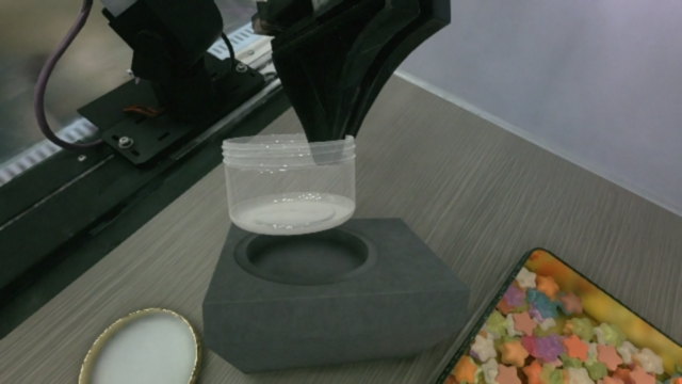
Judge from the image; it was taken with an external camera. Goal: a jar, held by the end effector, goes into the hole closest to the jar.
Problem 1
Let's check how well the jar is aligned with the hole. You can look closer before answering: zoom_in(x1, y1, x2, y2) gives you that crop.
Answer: zoom_in(160, 84, 460, 384)
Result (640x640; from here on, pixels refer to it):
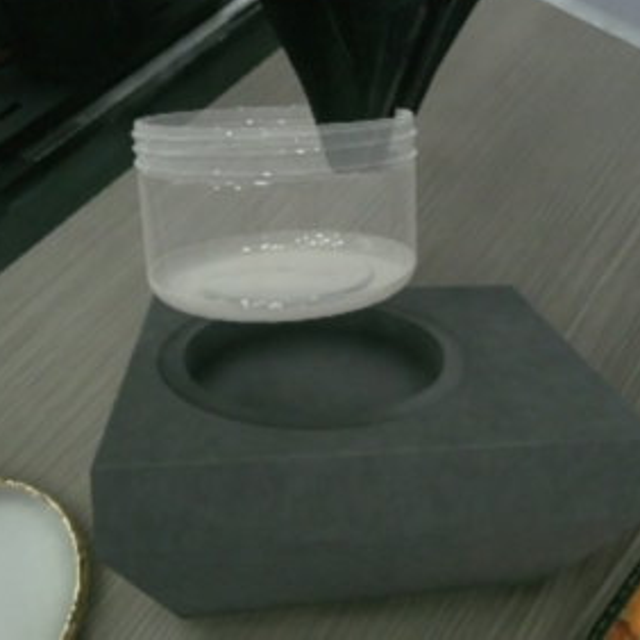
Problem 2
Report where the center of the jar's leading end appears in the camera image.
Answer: [286, 282]
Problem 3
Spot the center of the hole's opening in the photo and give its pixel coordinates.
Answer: [316, 349]
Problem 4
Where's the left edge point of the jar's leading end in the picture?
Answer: [162, 289]
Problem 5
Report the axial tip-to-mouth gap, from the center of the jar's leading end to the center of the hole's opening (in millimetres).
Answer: 22
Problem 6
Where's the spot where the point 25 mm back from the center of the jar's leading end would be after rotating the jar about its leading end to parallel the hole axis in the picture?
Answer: [287, 205]
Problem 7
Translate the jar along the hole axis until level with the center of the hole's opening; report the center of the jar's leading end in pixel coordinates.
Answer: [285, 346]
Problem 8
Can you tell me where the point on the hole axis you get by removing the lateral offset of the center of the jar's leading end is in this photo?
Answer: [318, 285]
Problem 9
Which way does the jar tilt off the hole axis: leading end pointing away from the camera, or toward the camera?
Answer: toward
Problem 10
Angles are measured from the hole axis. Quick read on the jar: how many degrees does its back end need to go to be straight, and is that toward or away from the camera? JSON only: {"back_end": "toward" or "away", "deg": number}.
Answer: {"back_end": "toward", "deg": 3}
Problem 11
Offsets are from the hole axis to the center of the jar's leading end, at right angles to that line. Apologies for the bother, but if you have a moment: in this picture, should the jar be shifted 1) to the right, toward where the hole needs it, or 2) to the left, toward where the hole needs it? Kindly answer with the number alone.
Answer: 1
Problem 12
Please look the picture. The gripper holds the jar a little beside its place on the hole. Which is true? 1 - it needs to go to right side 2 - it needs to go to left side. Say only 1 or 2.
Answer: 1
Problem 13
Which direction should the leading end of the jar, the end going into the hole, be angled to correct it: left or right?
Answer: left
